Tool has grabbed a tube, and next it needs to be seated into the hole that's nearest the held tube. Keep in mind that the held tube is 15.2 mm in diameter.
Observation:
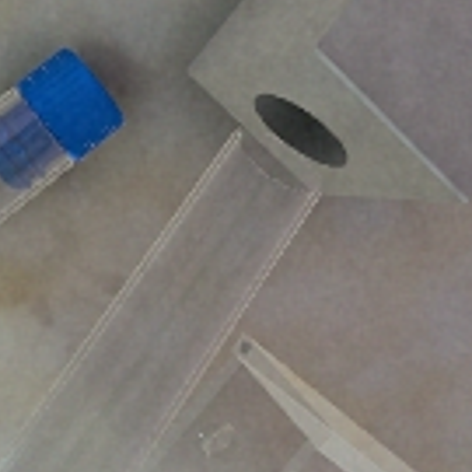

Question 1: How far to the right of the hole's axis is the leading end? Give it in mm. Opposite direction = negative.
0.1

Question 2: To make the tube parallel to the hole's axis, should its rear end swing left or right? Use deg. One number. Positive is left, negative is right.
1

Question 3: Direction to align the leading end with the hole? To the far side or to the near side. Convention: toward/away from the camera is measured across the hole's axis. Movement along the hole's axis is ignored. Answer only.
Far side

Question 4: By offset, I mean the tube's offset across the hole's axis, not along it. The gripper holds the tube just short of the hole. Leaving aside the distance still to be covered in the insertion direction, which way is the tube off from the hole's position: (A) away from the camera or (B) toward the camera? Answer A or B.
B

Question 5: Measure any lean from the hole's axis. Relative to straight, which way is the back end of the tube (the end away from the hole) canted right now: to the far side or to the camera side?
Camera side

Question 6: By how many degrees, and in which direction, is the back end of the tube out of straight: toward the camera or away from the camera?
3°, toward the camera
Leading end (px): (277, 162)
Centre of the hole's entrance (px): (299, 130)
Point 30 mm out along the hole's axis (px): (182, 292)
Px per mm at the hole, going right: 6.7
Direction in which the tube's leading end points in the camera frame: [0.57, -0.73, 0.39]
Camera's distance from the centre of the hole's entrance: 15.9 cm
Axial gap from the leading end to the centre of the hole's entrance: 7.9 mm
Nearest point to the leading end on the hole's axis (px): (270, 171)
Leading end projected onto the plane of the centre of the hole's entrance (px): (308, 120)
